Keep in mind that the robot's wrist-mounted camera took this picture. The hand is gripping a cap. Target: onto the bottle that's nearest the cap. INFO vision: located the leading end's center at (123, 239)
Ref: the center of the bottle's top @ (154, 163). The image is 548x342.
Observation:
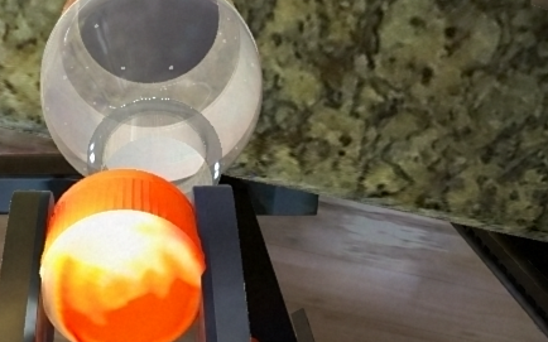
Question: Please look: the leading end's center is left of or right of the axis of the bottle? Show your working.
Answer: Leading end at (123, 239), bottle at (154, 163)
Gap along the axis ≈ 34.6 mm
Pushed straight on, it lands at (127, 162)
Its miss has a component of 27.6 px left
Scale that way ≈ 4.17 px/mm
Offset = 27.6 / 4.17 = 6.6 mm
Final answer: left

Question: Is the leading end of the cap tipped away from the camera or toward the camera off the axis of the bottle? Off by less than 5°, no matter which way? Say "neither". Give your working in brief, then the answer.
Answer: Leading end at (123, 239)
10 mm back along its center line: (123, 267)
If it were straight, that would be at (122, 269)
The difference has a component of 2.0 px toward the camera
At about 4.8 px/mm, that's 2.0 / 4.8 = 0.4 mm
Its tail end leans asin(0.4 / 10) = 2° that way, so its leading end points away from the camera
Final answer: neither

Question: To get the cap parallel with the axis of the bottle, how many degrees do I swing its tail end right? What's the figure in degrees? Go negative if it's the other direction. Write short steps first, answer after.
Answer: Leading end at (123, 239)
10 mm back along its center line: (123, 267)
If it were straight, that would be at (122, 269)
The difference has a component of 1.3 px right
At about 5.64 px/mm, that's 1.3 / 5.64 = 0.2 mm
Its tail end leans asin(0.2 / 10) = 1° that way, so its leading end points left
Final answer: -1

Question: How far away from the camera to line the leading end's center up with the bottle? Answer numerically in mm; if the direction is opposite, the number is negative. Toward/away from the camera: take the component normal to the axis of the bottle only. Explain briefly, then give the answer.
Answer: Leading end at (123, 239), bottle at (154, 163)
Gap along the axis ≈ 34.6 mm
Pushed straight on, it lands at (127, 162)
Its miss has a component of 0.9 px toward the camera
Scale that way ≈ 3.78 px/mm
Offset = 0.9 / 3.78 = 0.2 mm
Final answer: 0.2
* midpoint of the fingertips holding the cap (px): (125, 207)
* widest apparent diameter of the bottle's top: 138 px
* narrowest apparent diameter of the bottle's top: 124 px
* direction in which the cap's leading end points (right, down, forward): [-0.05, -0.31, 0.95]
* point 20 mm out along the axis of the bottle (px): (156, 203)
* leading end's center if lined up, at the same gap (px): (158, 240)
